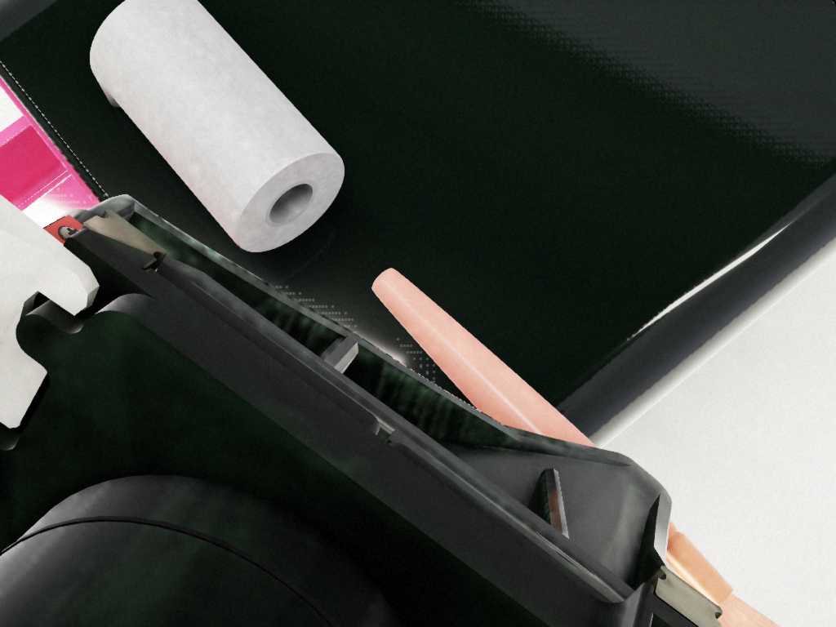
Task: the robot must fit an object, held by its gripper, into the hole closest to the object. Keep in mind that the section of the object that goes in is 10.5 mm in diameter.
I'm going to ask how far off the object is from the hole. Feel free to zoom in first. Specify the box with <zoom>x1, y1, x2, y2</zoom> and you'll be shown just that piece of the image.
<zoom>220, 40, 620, 440</zoom>
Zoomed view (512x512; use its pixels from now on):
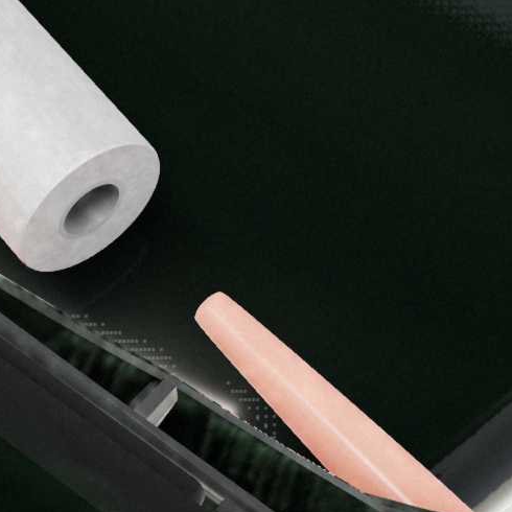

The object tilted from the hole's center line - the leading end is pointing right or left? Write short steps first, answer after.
Leading end at [204, 301]
30 mm back along its center line: [334, 431]
If it were straight, that would be at [324, 436]
The difference has a component of 11.7 px right
At about 6.46 px/mm, that's 11.7 / 6.46 = 1.8 mm
Its back end leans asin(1.8 / 30) = 3° that way, so its leading end points left
Answer: left

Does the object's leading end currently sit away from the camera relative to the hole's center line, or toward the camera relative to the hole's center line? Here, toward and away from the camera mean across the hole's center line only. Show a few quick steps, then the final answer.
Leading end at [204, 301], hole at [91, 209]
Gap along the axis ≈ 27.7 mm
Pushed straight in, it lands at [102, 186]
Its miss has a component of 10.0 px toward the camera
Scale that way ≈ 2.82 px/mm
Offset = 10.0 / 2.82 = 3.5 mm
Answer: toward

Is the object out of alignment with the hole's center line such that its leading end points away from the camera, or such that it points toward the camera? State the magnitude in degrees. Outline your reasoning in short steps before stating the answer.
If it were straight, the object would be seen about 67° from end-on
It's seen about 71° from end-on
Its back end leans 71 - 67 = 4° away from the camera, so its leading end points toward the camera
Answer: 4° toward

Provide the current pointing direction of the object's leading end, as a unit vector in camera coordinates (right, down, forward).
[-0.68, -0.68, 0.28]
